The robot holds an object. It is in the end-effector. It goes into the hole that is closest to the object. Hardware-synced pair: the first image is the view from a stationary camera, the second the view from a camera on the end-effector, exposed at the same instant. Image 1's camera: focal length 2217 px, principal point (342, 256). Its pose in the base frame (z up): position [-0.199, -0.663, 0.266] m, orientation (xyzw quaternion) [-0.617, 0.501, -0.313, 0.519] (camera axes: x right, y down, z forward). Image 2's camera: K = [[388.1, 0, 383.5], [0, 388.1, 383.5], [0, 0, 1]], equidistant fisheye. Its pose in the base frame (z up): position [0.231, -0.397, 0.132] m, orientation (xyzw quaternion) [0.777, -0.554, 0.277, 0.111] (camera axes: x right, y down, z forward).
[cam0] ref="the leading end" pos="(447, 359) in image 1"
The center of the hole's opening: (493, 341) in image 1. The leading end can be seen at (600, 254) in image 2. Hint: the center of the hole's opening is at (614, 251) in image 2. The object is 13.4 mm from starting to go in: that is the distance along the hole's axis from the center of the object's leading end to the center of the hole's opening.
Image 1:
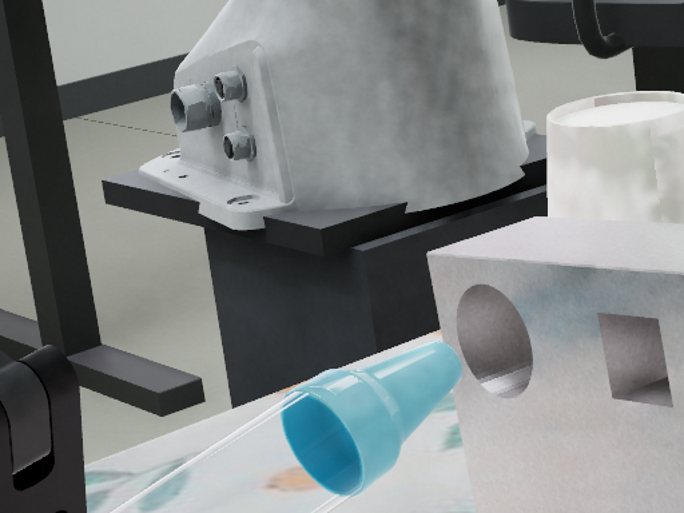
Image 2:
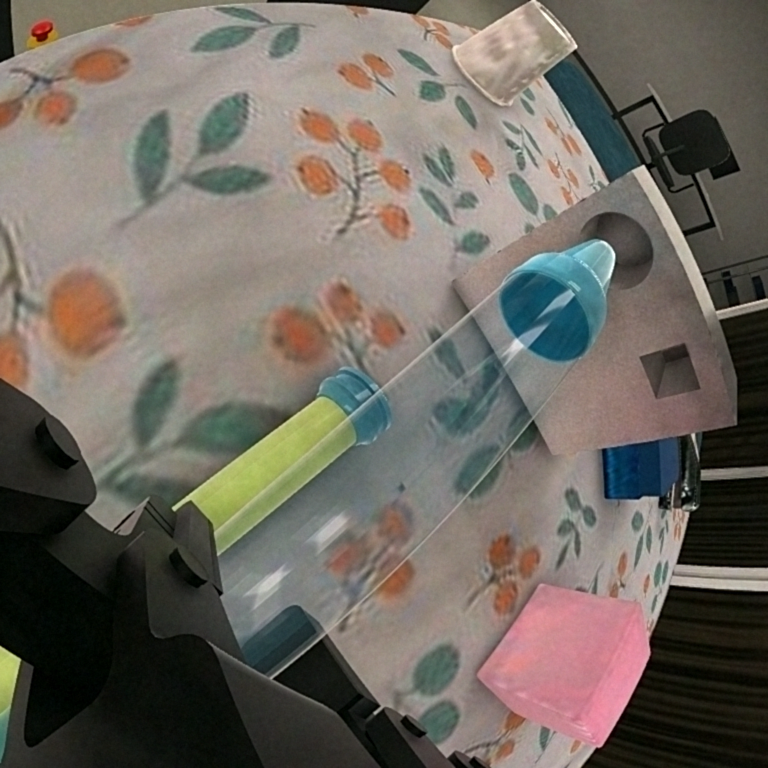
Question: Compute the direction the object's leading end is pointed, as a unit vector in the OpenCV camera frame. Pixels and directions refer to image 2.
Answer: [0.71, -0.61, 0.36]

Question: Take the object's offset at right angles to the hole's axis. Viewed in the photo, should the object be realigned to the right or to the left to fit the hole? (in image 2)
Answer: Right

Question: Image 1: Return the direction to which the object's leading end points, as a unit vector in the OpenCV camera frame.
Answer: [0.72, -0.44, 0.54]

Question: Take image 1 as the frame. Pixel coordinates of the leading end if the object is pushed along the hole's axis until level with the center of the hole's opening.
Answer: (487, 345)

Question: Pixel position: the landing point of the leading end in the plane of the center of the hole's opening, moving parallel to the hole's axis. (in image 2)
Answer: (608, 245)

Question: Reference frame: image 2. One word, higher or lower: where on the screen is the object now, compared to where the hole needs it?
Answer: higher

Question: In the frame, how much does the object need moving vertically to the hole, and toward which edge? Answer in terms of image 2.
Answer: 1.2 mm, toward the bottom edge

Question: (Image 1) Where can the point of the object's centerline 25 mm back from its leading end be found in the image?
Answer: (380, 405)

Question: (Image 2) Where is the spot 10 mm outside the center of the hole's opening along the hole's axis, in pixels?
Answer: (609, 258)

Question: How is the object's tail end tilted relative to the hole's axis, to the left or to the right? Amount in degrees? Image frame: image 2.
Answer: left, 4°

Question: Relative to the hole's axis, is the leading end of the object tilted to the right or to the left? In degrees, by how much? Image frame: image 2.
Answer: right, 4°

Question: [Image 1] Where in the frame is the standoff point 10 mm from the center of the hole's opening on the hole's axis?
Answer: (464, 352)

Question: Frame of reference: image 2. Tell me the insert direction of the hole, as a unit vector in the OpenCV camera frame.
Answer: [0.67, -0.52, 0.53]

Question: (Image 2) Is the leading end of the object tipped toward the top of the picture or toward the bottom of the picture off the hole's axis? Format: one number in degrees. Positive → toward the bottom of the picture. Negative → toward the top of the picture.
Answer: -11

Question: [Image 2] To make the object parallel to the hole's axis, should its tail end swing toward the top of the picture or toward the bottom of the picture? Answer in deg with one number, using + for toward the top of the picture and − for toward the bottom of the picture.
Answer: 11

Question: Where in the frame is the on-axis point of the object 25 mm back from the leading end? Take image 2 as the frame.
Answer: (573, 285)

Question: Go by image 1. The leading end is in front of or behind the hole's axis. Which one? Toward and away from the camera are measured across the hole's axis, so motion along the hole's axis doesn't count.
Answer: behind

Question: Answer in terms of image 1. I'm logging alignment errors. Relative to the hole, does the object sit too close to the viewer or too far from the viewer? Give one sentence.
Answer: It sits too far from the viewer.
